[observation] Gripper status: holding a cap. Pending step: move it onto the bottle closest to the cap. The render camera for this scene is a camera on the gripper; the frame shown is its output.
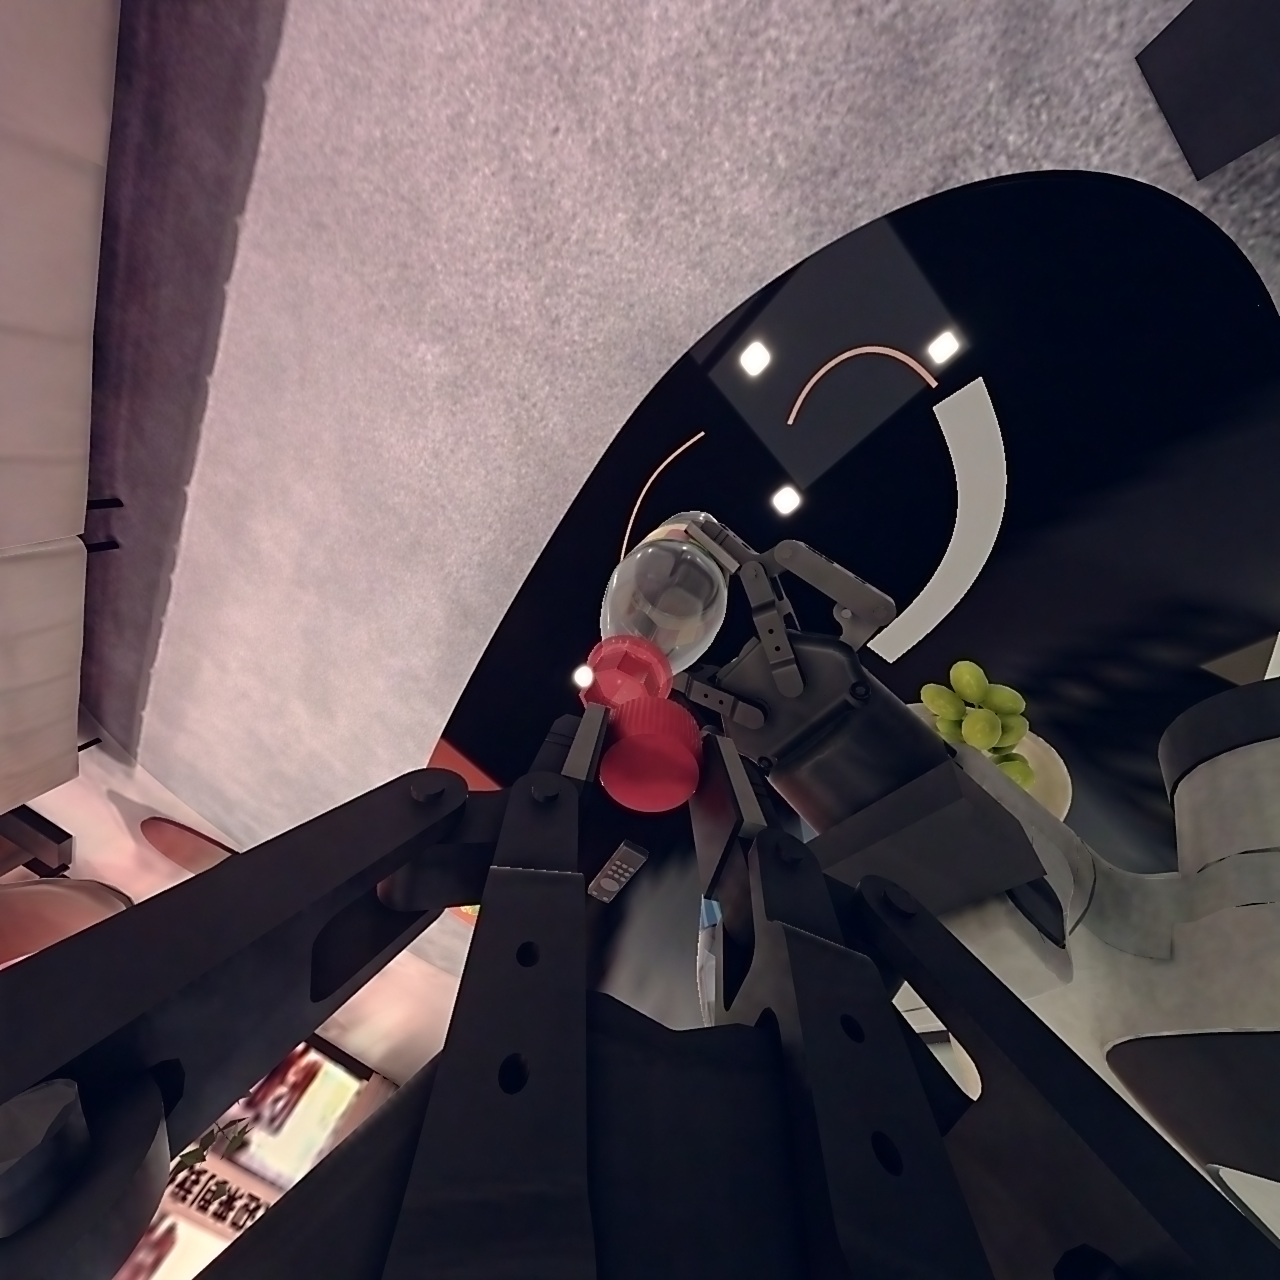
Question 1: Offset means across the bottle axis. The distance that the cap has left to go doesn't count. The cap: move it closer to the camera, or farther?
Closer
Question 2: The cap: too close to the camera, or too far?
Too far
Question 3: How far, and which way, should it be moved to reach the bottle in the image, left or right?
15 mm left
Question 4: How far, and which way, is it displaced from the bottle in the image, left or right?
15 mm right
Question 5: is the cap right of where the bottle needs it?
yes
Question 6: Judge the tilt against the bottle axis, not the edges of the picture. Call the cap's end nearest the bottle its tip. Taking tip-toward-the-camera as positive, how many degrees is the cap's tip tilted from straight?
-6.3 degrees
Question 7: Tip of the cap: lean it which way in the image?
Right
